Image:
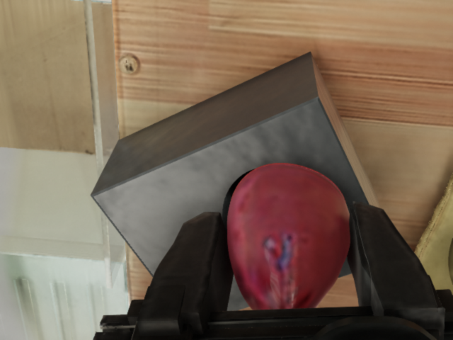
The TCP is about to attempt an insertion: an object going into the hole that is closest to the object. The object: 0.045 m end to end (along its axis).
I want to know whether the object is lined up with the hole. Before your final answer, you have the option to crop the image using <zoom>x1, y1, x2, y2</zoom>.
<zoom>190, 80, 450, 340</zoom>
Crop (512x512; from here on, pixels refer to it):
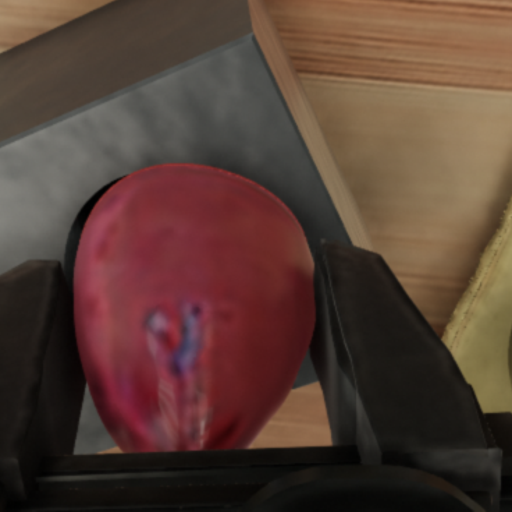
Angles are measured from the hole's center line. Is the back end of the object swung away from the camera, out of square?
No
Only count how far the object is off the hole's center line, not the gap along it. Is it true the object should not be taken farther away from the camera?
No
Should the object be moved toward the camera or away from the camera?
away from the camera
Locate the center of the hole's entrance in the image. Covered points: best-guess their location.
(174, 273)
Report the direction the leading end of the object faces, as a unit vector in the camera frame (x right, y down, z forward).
[0.09, -0.46, 0.89]
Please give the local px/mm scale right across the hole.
5.6
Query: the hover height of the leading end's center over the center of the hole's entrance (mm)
2.7 mm
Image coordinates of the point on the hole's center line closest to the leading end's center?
(174, 282)
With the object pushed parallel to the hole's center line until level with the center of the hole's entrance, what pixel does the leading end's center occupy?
(185, 262)
